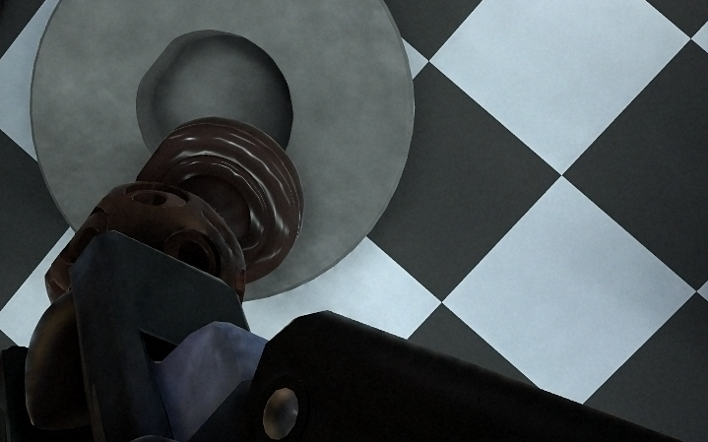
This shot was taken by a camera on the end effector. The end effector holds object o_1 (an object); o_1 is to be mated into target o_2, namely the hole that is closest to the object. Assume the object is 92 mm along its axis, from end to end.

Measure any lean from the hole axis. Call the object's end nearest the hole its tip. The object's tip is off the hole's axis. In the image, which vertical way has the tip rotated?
Up
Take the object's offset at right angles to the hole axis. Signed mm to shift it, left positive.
4.9 mm
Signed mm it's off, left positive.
-4.9 mm
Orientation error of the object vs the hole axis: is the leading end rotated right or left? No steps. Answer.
right
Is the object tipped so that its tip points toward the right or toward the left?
Its tip points toward the right.
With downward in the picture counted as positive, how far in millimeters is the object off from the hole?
+16.0 mm
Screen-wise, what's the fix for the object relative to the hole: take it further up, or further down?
Take it further up on the screen.
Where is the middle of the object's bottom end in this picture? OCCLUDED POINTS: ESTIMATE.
[225, 196]
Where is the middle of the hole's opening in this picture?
[214, 110]
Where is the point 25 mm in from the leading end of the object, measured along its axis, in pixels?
[192, 236]
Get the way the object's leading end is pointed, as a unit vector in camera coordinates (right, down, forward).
[0.20, -0.30, 0.93]
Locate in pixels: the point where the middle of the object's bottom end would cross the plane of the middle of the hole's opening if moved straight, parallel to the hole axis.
[238, 190]
